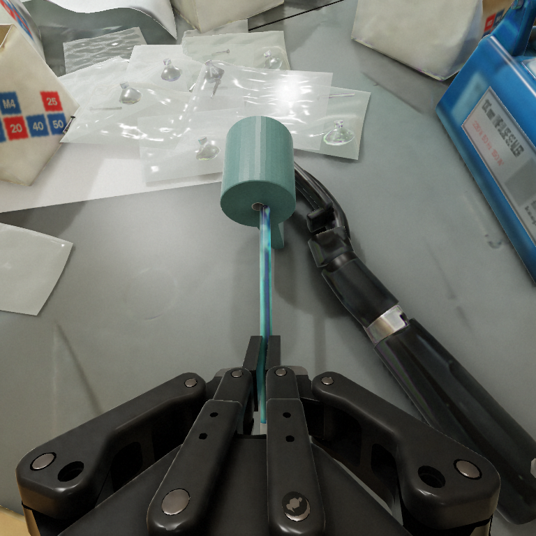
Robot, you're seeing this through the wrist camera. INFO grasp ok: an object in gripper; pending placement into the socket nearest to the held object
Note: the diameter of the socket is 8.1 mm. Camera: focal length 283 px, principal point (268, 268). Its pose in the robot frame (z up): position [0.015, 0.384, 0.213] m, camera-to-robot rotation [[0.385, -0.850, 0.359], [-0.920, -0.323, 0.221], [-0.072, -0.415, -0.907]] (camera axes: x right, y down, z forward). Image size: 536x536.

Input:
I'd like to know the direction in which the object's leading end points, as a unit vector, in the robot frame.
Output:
[0.92, 0.39, 0.08]
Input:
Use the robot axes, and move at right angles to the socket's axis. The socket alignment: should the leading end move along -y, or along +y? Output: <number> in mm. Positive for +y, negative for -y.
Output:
+4.3
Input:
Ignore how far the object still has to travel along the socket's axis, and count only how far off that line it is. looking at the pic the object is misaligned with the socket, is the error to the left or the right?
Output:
to the right
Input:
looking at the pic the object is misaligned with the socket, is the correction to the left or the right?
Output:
to the left
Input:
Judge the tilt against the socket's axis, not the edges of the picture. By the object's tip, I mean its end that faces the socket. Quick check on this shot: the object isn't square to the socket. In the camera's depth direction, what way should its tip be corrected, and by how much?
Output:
Away from the camera, 5°
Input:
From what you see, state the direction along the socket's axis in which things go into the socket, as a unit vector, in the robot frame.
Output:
[0.92, 0.38, 0.00]
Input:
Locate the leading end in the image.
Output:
(264, 207)
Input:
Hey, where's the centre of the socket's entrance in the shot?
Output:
(258, 206)
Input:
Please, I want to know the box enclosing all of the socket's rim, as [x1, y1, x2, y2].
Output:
[252, 203, 264, 210]
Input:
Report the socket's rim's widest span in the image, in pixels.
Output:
12
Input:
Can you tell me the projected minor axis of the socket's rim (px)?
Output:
7
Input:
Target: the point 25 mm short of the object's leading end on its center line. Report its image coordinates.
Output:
(265, 239)
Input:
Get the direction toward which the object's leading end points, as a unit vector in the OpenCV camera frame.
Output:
[-0.01, -0.94, 0.34]
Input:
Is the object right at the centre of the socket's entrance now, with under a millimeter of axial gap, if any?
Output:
yes
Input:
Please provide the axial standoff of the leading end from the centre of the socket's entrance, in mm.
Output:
0.3
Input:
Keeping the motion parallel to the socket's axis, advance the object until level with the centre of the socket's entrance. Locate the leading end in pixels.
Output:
(264, 206)
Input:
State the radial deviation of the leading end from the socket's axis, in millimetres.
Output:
4.6
